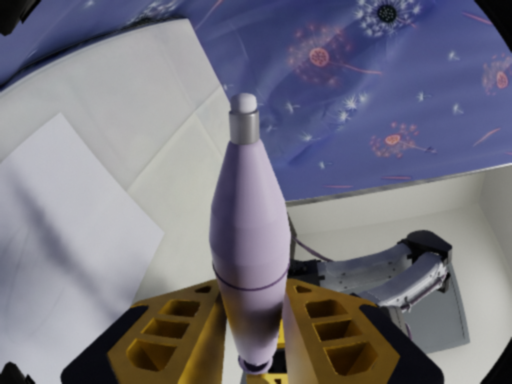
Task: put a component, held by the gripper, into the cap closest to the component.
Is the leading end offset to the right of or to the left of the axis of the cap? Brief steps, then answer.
Leading end at [256, 353], cap at [253, 358]
Gap along the axis ≈ 15.5 mm
Pushed straight in, it lands at [260, 355]
Its miss has a component of 6.7 px right
Scale that way ≈ 1.56 px/mm
Offset = 6.7 / 1.56 = 4.3 mm
Answer: Right
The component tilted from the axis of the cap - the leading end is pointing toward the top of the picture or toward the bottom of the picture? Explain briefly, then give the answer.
Leading end at [256, 353]
50 mm back along its center line: [254, 318]
If it were straight, that would be at [237, 339]
The difference has a component of 21.4 px toward the top of the picture
At about 2.31 px/mm, that's 21.4 / 2.31 = 9.3 mm
Its rear end leans asin(9.3 / 50) = 11° that way, so its leading end points toward the bottom of the picture
Answer: Down
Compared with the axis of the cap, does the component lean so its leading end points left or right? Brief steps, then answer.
Leading end at [256, 353]
50 mm back along its center line: [254, 318]
If it were straight, that would be at [237, 339]
The difference has a component of 16.1 px right
At about 2.45 px/mm, that's 16.1 / 2.45 = 6.6 mm
Its rear end leans asin(6.6 / 50) = 8° that way, so its leading end points left
Answer: Left
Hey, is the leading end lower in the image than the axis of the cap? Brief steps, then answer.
Leading end at [256, 353], cap at [253, 358]
Gap along the axis ≈ 15.5 mm
Pushed straight in, it lands at [260, 355]
Its miss has a component of 3.1 px toward the top of the picture
Scale that way ≈ 1.45 px/mm
Offset = 3.1 / 1.45 = 2.1 mm
Answer: No
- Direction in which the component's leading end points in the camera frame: [0.02, 0.83, 0.56]
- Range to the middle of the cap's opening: 16.5 cm
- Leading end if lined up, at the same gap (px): [249, 356]
